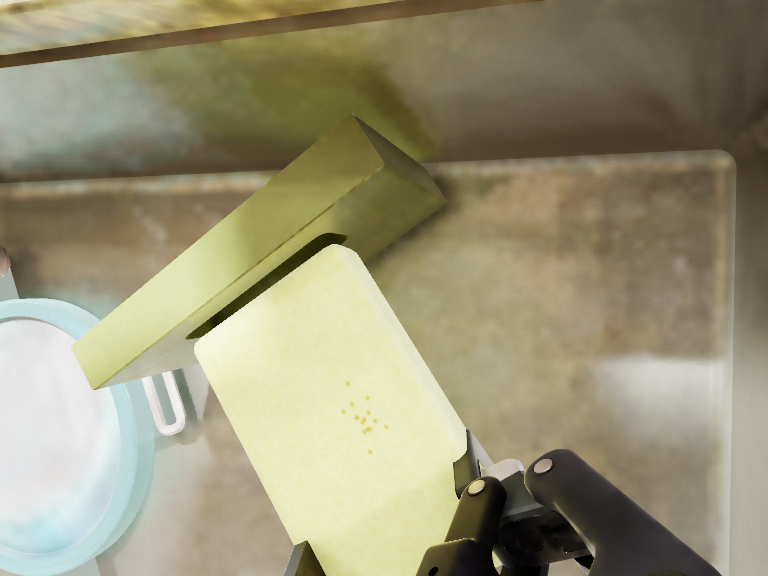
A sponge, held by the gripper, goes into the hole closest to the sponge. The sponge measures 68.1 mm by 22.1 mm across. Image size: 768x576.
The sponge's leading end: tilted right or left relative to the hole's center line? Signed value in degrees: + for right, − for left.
1
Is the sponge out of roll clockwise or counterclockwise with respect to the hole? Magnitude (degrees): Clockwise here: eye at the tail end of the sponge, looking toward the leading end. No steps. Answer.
4° clockwise
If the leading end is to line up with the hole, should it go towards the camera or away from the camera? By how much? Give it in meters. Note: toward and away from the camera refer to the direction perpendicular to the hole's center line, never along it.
0.0065 m away
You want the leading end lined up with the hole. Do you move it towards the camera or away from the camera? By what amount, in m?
0.0065 m away
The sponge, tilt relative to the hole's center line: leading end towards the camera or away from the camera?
Away
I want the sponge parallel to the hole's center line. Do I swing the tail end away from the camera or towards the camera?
Away
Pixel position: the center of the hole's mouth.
(266, 288)
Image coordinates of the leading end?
(271, 294)
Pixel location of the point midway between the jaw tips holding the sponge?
(399, 493)
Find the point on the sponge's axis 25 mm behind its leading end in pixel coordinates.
(304, 352)
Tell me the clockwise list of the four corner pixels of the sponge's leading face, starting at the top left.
(189, 343), (331, 239), (351, 247), (220, 341)
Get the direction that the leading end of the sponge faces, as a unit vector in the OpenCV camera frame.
[-0.52, -0.83, 0.21]
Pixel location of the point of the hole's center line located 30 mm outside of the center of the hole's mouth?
(306, 355)
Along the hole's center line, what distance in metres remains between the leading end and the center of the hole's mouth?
0.0047 m
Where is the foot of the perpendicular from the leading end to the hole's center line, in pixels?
(272, 298)
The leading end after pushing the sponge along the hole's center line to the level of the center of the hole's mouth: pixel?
(265, 283)
